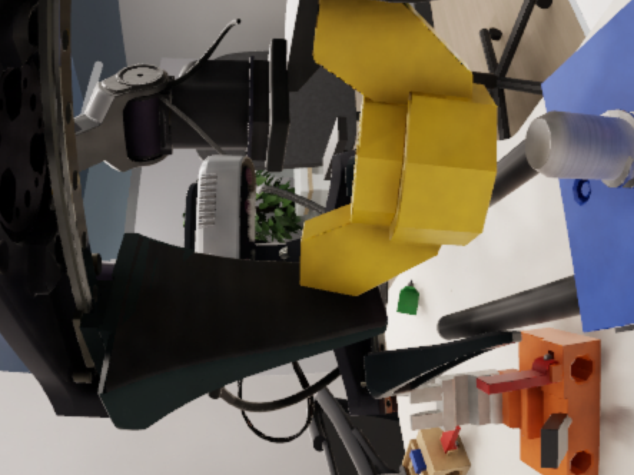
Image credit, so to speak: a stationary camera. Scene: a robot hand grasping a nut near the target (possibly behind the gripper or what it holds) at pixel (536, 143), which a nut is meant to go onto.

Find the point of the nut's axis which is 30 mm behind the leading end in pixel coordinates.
(342, 152)
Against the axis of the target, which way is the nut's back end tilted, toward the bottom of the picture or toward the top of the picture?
Up
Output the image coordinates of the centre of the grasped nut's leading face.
(476, 166)
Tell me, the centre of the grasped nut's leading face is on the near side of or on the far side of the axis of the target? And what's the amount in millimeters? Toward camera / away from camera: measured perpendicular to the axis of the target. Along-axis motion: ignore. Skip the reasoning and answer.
Far side, 2 mm
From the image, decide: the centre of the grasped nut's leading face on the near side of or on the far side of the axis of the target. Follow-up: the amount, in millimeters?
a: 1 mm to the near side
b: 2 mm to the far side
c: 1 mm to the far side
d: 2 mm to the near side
b
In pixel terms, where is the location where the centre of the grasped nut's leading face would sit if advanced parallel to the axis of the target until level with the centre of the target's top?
(530, 168)
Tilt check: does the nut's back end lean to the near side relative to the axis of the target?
No
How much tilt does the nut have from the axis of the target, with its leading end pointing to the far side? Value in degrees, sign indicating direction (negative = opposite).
-11
